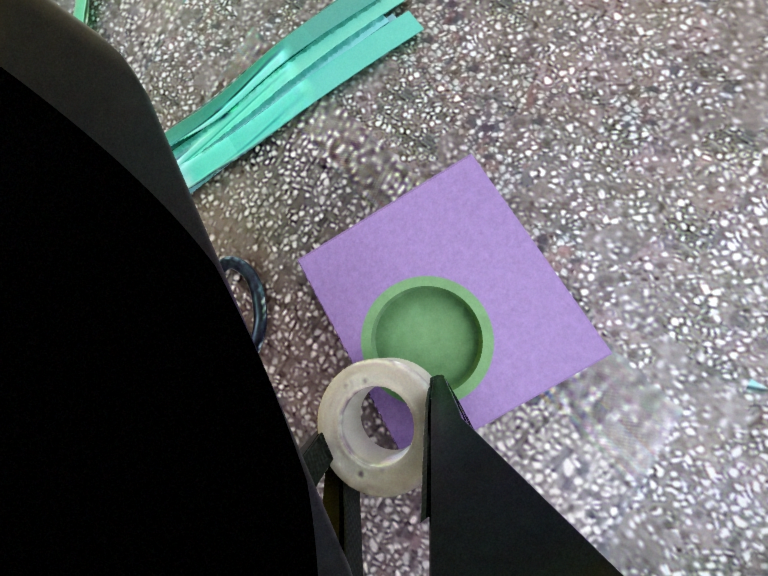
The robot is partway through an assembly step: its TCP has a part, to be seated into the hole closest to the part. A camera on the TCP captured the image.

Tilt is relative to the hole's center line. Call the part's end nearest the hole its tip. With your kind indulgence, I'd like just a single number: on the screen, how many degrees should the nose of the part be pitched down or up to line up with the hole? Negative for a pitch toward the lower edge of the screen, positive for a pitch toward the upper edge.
+4°
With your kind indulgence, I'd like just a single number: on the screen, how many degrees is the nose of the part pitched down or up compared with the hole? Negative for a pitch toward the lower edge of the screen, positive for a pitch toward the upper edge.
-4°
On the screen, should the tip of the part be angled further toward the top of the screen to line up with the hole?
Yes
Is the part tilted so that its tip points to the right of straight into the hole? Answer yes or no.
yes
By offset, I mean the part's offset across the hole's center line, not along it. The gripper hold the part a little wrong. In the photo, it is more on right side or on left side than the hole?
Left side
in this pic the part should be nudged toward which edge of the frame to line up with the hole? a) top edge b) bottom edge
a
